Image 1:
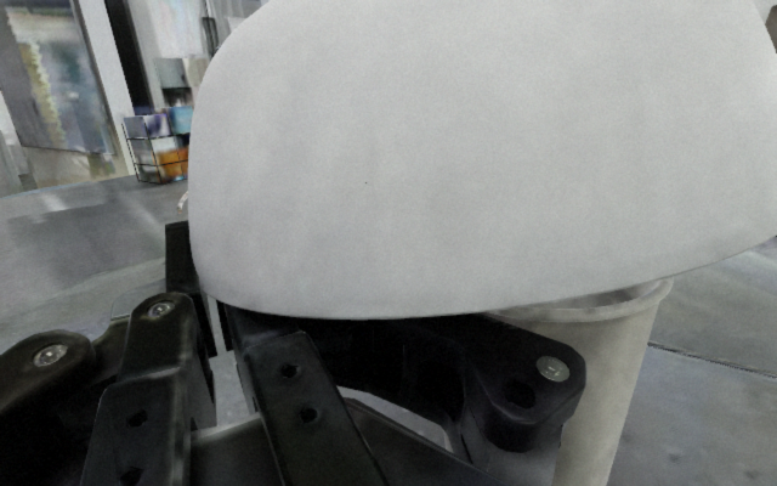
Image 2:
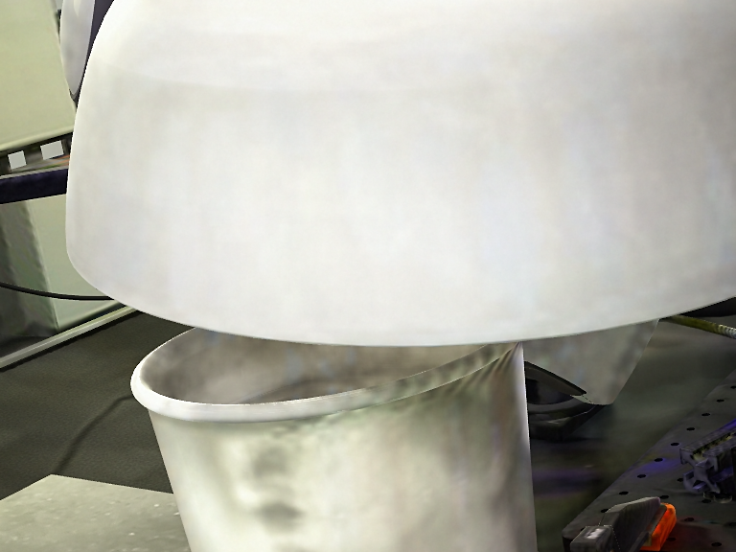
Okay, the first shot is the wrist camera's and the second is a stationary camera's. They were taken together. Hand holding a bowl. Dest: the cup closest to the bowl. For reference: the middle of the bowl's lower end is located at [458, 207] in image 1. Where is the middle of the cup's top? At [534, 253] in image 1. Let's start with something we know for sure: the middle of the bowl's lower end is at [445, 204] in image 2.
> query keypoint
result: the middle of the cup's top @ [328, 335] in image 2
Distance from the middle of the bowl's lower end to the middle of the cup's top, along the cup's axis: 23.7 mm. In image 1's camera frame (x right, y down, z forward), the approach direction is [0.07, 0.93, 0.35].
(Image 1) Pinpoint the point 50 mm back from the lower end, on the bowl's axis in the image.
[437, 54]
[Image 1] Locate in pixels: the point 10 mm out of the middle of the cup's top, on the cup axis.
[535, 229]
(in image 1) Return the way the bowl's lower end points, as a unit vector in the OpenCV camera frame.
[0.18, 0.95, 0.25]
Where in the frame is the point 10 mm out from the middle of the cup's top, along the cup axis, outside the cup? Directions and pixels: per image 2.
[320, 293]
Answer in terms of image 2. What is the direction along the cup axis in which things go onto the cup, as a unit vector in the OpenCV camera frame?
[0.17, 0.96, 0.23]
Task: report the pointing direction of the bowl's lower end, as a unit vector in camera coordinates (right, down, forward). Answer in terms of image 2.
[0.06, 0.94, 0.34]
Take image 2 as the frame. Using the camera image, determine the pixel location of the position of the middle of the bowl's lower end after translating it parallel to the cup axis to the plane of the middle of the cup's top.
[461, 302]
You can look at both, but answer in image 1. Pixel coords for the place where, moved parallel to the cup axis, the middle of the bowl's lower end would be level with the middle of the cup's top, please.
[459, 269]
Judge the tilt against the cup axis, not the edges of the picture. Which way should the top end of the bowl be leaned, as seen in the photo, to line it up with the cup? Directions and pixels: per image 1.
Right
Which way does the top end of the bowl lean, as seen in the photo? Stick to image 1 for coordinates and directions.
Left
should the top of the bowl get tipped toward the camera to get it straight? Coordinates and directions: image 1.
yes
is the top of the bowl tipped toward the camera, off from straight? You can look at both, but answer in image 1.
no
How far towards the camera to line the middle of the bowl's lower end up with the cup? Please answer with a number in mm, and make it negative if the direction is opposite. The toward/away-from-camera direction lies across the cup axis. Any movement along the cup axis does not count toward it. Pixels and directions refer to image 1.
-18.1
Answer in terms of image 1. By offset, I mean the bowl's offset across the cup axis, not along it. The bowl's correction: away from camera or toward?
Away from the camera.
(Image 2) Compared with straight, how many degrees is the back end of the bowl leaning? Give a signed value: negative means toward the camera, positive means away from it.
-6°
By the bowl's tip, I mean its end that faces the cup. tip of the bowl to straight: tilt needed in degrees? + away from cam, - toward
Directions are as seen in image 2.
-6°
